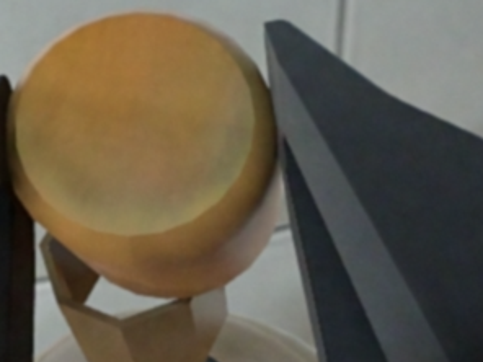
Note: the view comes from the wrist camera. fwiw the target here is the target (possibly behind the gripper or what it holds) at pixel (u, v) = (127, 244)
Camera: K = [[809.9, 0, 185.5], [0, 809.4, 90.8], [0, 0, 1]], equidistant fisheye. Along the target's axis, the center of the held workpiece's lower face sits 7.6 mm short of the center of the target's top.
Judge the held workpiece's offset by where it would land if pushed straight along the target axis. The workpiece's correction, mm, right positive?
-8.2 mm
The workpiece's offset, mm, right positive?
8.2 mm
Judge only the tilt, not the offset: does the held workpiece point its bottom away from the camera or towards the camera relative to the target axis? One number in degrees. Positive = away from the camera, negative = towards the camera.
16
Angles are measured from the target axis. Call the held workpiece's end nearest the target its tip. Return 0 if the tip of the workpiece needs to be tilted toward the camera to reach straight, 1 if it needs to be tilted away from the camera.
0
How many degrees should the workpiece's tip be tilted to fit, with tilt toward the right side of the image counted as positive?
-3°
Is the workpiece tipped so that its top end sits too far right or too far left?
left
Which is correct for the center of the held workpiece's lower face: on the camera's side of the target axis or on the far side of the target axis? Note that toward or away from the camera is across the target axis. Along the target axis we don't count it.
far side
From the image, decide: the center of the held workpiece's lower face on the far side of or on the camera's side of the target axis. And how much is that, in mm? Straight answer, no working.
3.0 mm to the far side
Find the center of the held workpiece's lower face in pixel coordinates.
(169, 189)
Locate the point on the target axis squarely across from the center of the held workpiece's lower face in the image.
(119, 219)
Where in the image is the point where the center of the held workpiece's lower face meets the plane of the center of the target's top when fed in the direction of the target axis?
(174, 216)
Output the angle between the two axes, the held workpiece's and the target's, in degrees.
17
